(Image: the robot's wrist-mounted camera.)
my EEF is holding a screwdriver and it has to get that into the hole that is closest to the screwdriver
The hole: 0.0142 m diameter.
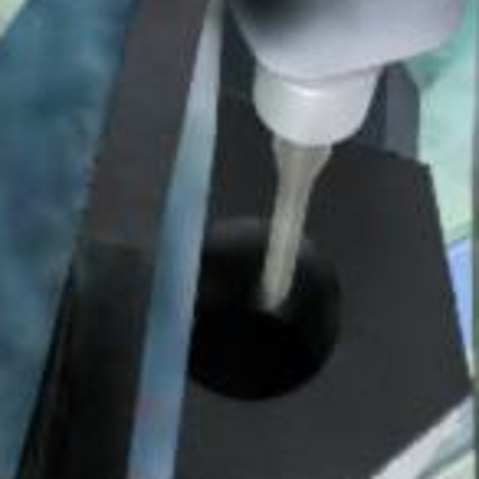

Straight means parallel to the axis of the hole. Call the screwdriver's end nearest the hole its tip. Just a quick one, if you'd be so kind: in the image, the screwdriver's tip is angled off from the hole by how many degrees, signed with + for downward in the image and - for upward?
+19°
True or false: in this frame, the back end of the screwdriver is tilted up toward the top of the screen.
True
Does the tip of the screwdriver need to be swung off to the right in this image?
Yes.
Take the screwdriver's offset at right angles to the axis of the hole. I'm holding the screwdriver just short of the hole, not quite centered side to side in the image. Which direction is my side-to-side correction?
Leftward.
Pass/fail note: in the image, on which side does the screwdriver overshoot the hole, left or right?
Right
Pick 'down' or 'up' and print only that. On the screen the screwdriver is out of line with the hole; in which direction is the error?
down
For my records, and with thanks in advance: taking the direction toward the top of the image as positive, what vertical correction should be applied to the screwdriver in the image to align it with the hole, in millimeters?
+1 mm
